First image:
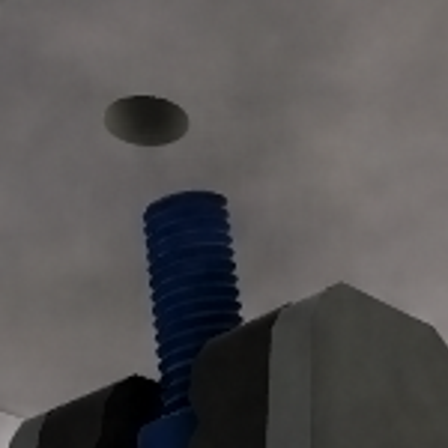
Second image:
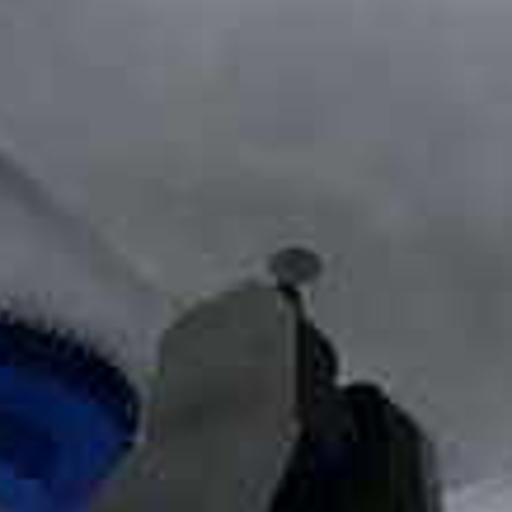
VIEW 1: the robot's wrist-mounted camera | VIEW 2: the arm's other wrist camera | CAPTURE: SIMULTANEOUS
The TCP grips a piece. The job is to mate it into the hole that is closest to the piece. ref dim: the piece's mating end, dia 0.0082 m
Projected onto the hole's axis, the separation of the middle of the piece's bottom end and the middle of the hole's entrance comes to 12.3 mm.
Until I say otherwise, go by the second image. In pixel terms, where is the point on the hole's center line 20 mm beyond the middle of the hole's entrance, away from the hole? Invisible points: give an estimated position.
(289, 371)
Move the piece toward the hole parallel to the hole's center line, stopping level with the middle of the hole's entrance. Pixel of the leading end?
(276, 243)
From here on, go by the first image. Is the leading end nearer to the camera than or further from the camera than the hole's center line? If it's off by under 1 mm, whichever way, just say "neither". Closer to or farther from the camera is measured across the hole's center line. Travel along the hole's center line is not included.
Nearer
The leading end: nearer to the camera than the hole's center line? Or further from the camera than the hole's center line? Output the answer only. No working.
Nearer
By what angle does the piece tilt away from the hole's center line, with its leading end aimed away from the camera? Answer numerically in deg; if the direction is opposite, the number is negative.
-9.5
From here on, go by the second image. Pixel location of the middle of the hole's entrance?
(293, 267)
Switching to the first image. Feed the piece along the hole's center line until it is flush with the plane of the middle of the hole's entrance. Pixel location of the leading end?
(192, 101)
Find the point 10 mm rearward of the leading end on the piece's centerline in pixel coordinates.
(197, 308)
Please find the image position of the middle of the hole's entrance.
(145, 122)
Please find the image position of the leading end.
(184, 205)
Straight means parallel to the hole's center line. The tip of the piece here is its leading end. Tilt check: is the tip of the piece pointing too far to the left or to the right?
left
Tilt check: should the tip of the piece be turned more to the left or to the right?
right
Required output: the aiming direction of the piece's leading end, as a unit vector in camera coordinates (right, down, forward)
[-0.15, -0.84, 0.52]
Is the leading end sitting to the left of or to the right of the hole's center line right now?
Right
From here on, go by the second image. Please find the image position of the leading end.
(273, 303)
